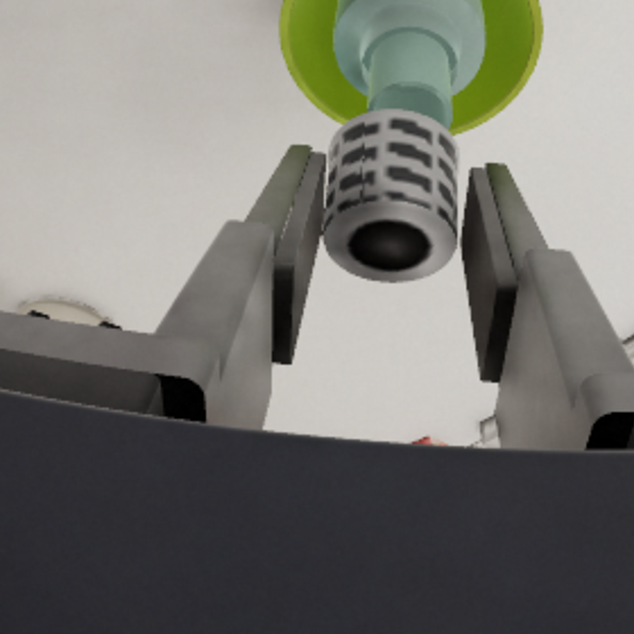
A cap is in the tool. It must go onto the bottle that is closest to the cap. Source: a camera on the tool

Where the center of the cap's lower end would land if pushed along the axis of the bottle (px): x=395, y=99
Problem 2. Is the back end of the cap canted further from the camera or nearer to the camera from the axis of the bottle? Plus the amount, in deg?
Further, 5°
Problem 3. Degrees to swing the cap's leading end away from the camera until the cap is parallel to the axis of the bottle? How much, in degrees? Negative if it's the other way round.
5
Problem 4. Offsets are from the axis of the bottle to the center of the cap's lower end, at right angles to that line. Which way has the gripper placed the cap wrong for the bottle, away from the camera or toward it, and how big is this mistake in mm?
Toward the camera, 4.9 mm.
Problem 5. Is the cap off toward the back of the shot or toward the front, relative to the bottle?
Toward the front
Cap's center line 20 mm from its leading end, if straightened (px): x=391, y=228
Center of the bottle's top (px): x=409, y=116
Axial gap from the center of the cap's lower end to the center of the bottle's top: 20.9 mm
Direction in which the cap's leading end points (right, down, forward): [0.02, -0.72, 0.69]
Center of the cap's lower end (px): x=393, y=158
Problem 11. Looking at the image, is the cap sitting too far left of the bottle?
Yes
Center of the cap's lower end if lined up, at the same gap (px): x=409, y=176
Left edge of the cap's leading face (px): x=328, y=156
